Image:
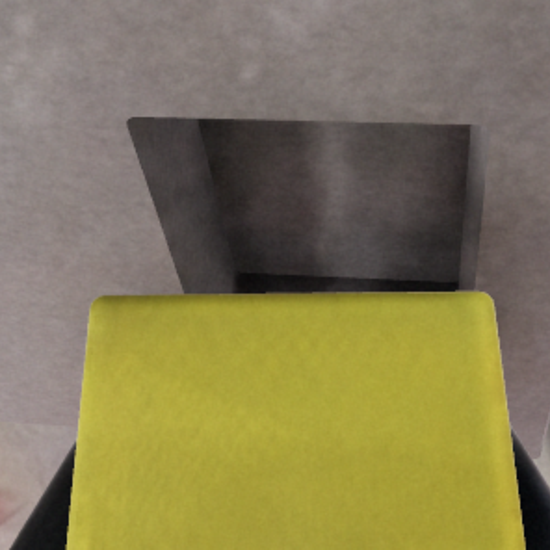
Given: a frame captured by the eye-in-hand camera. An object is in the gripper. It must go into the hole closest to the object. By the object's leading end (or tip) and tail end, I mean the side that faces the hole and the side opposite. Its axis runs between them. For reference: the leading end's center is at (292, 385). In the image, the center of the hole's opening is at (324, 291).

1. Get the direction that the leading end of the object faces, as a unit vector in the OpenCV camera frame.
[0.00, -0.83, 0.55]
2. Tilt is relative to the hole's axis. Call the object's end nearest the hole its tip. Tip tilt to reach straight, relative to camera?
9° away from the camera.
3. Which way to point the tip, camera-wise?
Away from the camera.
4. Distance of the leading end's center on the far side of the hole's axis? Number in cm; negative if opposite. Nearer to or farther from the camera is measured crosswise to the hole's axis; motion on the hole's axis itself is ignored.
-0.01
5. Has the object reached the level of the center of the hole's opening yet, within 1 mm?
No
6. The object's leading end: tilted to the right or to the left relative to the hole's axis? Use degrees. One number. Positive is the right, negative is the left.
-6
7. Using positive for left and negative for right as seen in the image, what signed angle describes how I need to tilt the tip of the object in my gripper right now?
-6°
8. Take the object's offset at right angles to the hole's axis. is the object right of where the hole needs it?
no
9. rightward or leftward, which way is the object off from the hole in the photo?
leftward
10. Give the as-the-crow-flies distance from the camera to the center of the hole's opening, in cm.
10.8 cm
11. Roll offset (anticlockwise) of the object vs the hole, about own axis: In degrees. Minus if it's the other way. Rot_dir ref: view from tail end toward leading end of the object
-5
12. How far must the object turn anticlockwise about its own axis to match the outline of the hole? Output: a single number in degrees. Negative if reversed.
5
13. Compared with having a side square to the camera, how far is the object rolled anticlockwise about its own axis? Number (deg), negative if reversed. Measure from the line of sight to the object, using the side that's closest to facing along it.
0
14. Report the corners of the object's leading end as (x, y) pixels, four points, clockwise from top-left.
(88, 290), (495, 286), (415, 443), (170, 444)
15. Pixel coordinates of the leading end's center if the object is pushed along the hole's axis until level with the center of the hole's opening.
(300, 288)
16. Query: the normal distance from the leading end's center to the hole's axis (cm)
0.24 cm
